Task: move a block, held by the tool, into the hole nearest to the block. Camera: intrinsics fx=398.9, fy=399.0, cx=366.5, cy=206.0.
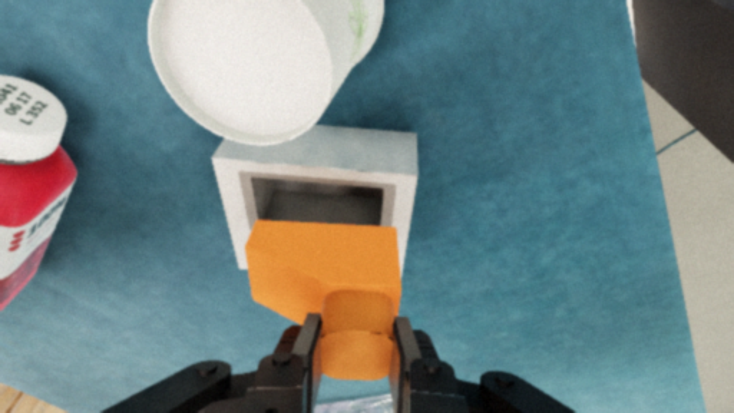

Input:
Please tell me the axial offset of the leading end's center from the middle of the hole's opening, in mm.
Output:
27.9

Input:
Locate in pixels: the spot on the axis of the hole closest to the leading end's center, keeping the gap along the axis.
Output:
(308, 247)

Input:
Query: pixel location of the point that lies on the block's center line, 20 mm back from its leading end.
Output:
(321, 280)

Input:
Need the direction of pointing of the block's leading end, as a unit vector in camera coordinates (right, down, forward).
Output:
[0.01, -0.56, 0.83]

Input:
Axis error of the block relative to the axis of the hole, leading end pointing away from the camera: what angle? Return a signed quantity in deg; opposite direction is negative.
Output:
7.7

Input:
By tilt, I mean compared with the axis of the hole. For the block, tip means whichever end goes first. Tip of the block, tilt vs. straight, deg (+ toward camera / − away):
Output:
-7.7°

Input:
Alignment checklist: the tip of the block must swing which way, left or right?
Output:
right

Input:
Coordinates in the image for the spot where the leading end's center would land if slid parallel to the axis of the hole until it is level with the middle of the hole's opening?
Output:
(334, 211)

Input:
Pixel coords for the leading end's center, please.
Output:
(326, 250)

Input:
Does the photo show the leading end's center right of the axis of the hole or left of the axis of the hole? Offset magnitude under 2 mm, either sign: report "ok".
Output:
Right

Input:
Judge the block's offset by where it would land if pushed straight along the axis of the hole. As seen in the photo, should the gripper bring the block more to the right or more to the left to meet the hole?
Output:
It should bring it more to the left.

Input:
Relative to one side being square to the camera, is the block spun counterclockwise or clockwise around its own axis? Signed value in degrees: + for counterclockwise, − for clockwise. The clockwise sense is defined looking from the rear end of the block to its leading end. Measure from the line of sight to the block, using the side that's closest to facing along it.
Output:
6.4

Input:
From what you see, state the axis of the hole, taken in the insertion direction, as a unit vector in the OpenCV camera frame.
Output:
[0.08, -0.65, 0.75]

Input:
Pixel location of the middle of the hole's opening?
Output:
(318, 209)

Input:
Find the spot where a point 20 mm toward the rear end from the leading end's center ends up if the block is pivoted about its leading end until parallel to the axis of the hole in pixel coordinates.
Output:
(319, 284)

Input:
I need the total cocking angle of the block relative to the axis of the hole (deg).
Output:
8.0
